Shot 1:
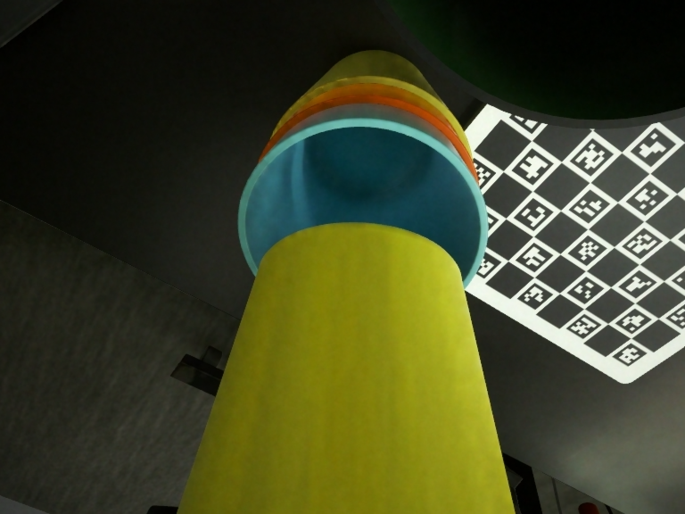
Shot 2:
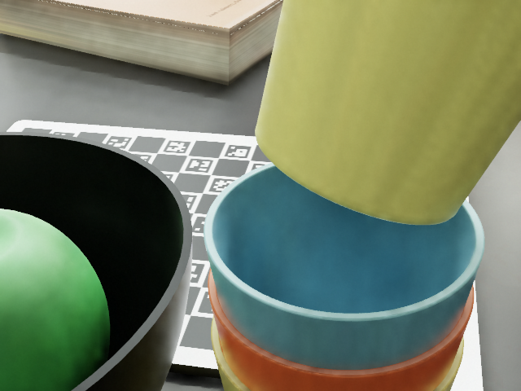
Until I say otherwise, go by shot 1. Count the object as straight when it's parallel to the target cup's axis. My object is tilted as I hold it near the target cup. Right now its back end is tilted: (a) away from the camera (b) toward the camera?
a
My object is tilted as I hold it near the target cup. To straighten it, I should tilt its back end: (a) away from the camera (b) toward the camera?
b
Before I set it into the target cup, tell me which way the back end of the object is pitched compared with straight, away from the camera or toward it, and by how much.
Away from the camera by 22°
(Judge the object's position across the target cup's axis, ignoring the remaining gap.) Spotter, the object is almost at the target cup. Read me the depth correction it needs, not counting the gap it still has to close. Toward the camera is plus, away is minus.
+3 mm
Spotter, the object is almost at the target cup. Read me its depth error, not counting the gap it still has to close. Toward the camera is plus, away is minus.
-3 mm
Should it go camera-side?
Yes.
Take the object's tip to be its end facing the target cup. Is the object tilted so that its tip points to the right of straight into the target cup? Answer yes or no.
no
